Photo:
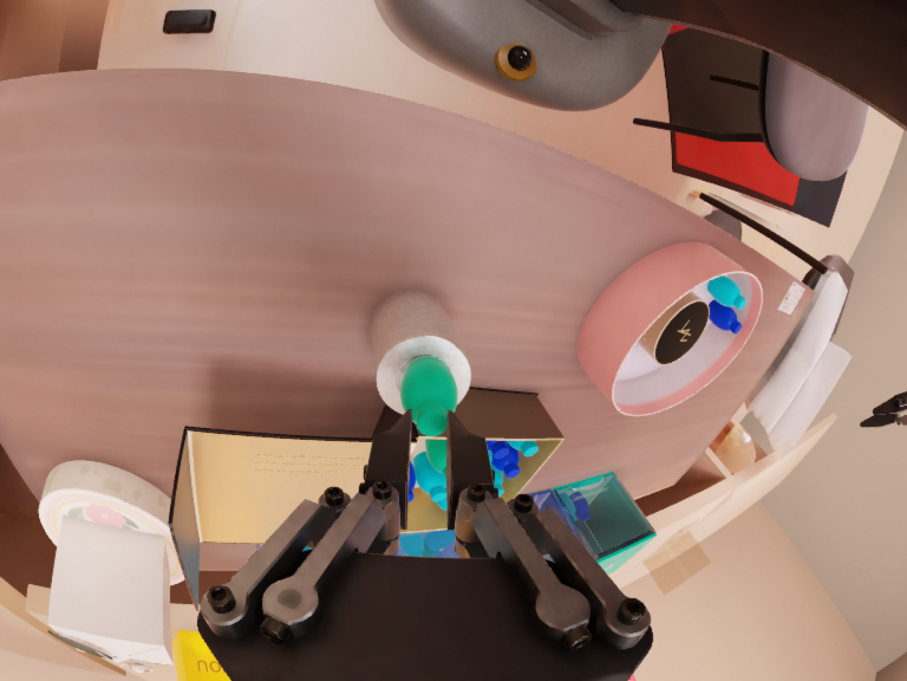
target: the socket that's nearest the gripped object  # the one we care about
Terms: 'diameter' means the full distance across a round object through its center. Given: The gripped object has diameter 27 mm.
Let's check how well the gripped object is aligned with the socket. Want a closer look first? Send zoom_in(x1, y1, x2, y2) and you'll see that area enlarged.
zoom_in(350, 320, 500, 470)
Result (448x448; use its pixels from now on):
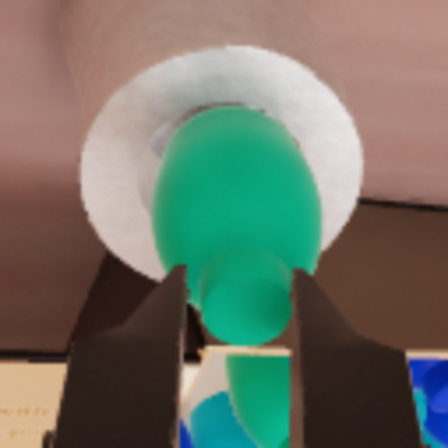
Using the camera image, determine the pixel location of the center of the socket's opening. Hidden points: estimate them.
(221, 177)
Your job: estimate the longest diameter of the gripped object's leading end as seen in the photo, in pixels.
138
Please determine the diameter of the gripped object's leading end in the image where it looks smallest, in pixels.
117
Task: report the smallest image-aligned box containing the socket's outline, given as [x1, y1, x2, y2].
[136, 102, 306, 247]
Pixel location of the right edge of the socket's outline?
(306, 166)
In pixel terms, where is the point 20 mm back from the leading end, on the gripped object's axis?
(238, 229)
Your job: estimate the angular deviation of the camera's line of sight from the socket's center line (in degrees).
32
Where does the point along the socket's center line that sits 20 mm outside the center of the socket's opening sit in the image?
(230, 244)
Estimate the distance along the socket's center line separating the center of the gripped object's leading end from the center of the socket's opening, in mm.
0.2
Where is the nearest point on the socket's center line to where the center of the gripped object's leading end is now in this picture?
(221, 178)
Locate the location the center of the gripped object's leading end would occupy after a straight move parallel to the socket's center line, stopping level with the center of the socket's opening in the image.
(230, 162)
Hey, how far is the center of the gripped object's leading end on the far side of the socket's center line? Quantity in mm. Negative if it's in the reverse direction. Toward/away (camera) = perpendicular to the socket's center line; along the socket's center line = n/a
-2.8
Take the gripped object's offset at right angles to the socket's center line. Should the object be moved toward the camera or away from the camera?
away from the camera
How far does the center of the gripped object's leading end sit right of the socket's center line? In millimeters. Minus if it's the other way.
1.8
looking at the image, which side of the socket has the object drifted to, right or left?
right
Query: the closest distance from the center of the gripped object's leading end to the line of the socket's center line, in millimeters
3.4
